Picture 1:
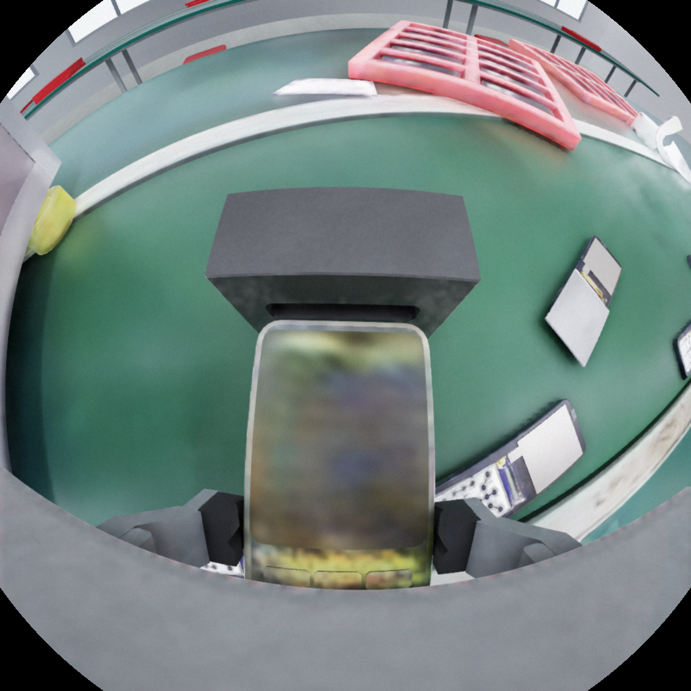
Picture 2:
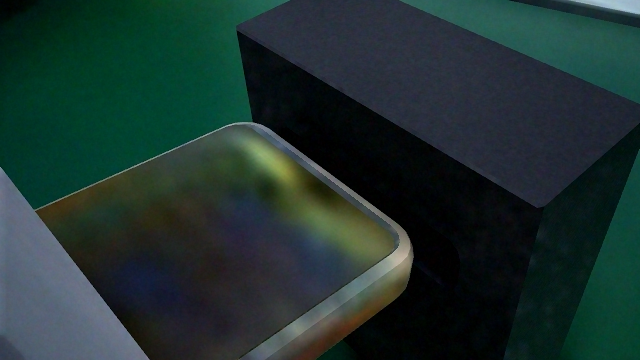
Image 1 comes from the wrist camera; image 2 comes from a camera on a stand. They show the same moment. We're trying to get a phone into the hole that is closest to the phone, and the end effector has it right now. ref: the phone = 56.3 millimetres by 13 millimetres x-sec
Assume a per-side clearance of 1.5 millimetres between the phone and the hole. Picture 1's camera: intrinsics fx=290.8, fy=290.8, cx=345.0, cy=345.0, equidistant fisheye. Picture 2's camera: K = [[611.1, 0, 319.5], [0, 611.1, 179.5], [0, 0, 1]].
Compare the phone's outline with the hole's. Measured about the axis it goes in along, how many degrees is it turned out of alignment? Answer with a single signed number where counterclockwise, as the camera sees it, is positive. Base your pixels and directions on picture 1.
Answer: -2 degrees
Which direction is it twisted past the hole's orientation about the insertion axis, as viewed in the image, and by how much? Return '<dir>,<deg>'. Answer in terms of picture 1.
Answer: clockwise,2
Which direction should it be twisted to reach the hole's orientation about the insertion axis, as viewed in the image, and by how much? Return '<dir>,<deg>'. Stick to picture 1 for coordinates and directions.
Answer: counterclockwise,2
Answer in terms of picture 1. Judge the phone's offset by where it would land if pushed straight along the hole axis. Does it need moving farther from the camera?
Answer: Yes.
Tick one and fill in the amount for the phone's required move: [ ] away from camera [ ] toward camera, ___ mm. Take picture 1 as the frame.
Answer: Away from camera, 11.4 mm
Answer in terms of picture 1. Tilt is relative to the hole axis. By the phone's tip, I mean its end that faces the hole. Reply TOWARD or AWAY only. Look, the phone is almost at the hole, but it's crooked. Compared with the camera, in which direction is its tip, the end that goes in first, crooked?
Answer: AWAY
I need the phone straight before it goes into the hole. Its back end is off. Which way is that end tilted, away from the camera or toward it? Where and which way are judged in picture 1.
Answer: Toward the camera.
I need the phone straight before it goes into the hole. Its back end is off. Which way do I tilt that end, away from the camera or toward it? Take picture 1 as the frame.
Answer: Away from the camera.
